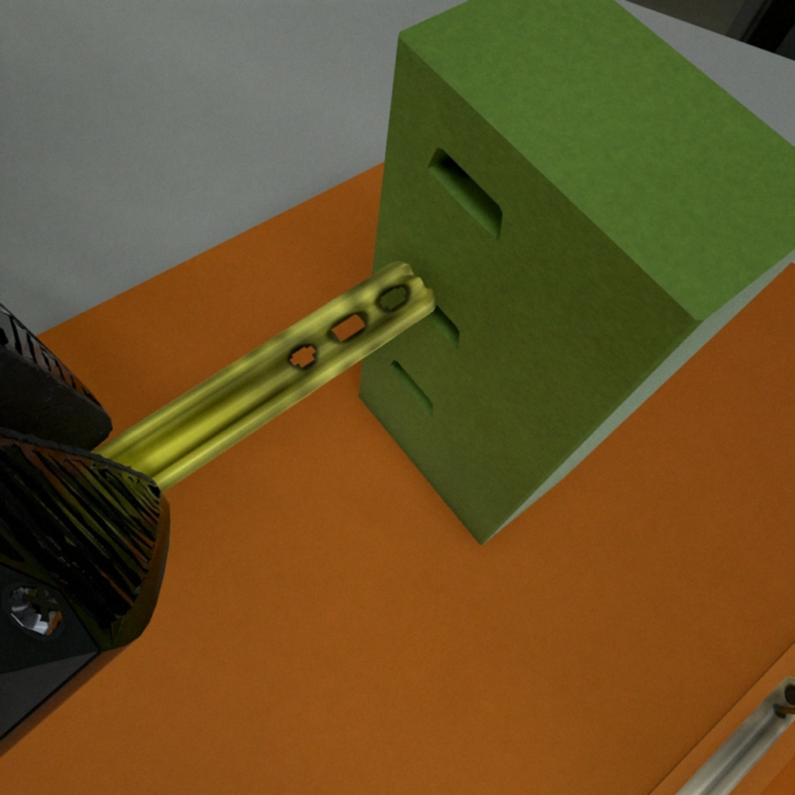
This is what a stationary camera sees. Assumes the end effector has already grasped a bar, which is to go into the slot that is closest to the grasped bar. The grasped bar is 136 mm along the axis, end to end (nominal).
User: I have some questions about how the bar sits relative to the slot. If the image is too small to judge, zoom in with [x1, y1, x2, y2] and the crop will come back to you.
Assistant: [190, 130, 580, 520]
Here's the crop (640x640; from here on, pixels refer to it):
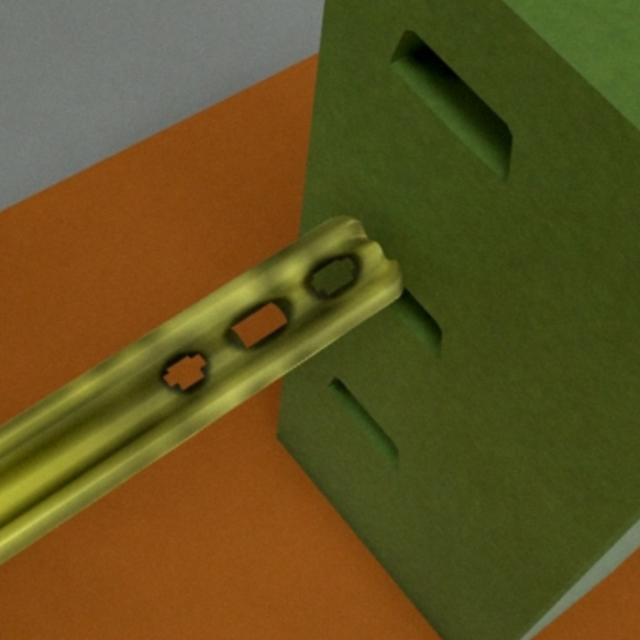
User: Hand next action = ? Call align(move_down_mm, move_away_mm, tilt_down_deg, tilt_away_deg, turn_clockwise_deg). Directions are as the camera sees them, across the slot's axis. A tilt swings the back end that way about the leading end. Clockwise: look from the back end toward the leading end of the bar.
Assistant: align(7.0, 8.3, -1, -2, 0)
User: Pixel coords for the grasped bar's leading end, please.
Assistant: [377, 245]
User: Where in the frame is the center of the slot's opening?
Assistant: [398, 298]
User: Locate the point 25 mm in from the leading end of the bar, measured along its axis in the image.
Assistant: [209, 354]
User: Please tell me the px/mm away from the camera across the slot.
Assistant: 3.4
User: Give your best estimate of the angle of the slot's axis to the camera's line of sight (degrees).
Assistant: 64
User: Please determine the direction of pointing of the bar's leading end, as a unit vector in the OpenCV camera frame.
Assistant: [0.78, -0.55, 0.30]
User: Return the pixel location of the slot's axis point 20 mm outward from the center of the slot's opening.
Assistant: [275, 377]
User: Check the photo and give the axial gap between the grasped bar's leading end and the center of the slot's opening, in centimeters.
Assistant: 0.3
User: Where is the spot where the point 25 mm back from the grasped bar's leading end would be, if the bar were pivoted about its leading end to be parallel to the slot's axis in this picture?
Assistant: [209, 349]
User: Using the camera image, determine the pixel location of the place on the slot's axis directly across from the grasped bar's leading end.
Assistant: [382, 308]
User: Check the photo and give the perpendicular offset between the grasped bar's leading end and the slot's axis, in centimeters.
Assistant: 1.1
